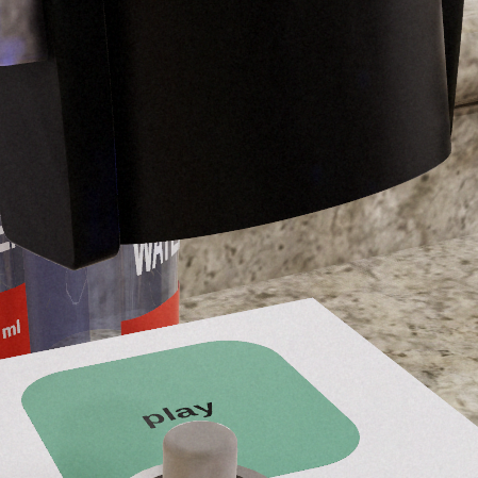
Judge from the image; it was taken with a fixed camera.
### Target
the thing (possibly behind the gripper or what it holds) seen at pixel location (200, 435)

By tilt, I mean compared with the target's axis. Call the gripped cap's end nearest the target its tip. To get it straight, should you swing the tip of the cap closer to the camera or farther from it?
farther
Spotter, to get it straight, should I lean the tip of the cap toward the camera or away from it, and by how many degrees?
Away from the camera, 9°
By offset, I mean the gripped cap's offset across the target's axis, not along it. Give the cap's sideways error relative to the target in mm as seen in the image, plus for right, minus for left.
+6.7 mm
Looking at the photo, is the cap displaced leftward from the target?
No
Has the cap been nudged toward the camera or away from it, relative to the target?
Away from it
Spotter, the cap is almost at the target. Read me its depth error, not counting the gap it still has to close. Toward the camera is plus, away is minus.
-4.1 mm
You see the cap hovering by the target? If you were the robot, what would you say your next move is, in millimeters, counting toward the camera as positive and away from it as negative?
+4.1 mm
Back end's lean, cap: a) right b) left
b
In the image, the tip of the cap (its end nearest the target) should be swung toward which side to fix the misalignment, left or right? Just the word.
left
